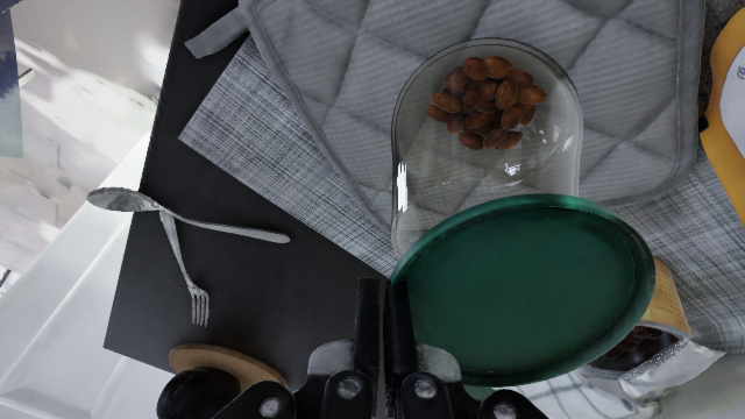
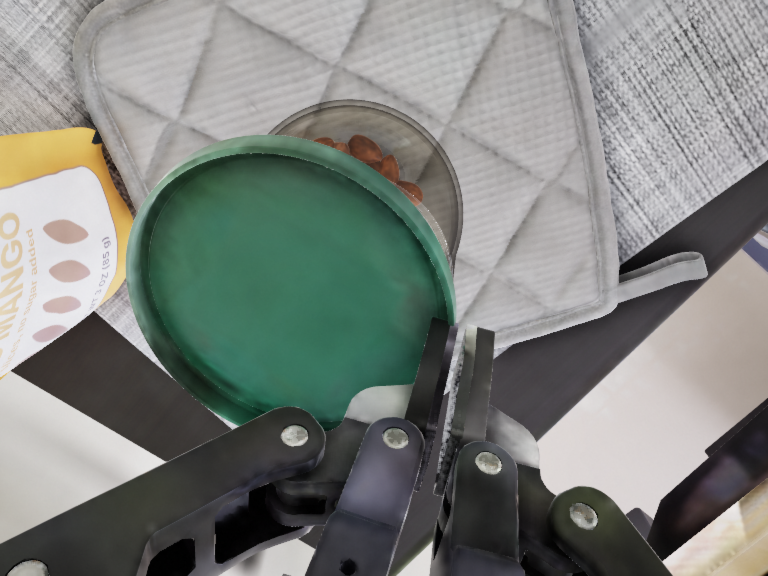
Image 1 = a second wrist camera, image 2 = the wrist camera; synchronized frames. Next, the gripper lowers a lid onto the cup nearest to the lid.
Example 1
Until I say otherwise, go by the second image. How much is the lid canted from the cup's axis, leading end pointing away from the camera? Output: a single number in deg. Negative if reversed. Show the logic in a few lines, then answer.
If it were straight, the lid would be seen about 25° from end-on
It's seen about 38° from end-on
Its rear end leans 38 - 25 = 13° farther from the camera, so its leading end points closer to the camera
=> -13
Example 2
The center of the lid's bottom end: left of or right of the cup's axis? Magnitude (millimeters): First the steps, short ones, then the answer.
Leading end at [290, 301], cup at [338, 282]
Gap along the axis ≈ 21.2 mm
Pushed straight on, it lands at [300, 273]
Its miss has a component of 39.1 px left
Scale that way ≈ 3.34 px/mm
Offset = 39.1 / 3.34 = 11.7 mm
=> left, 11.7 mm
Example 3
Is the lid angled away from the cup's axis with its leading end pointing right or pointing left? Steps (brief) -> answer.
Leading end at [290, 301]
10 mm back along its center line: [277, 321]
If it were straight, that would be at [285, 317]
The difference has a component of 6.3 px left
At about 3.95 px/mm, that's 6.3 / 3.95 = 1.6 mm
Its rear end leans asin(1.6 / 10) = 9° that way, so its leading end points right
=> right
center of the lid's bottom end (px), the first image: [510, 299]
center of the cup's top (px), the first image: [479, 246]
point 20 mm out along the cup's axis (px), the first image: [478, 289]
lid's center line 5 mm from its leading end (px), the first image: [514, 310]
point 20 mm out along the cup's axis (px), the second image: [333, 309]
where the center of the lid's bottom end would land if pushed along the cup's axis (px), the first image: [509, 252]
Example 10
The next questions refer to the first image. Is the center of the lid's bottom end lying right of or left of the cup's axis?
right
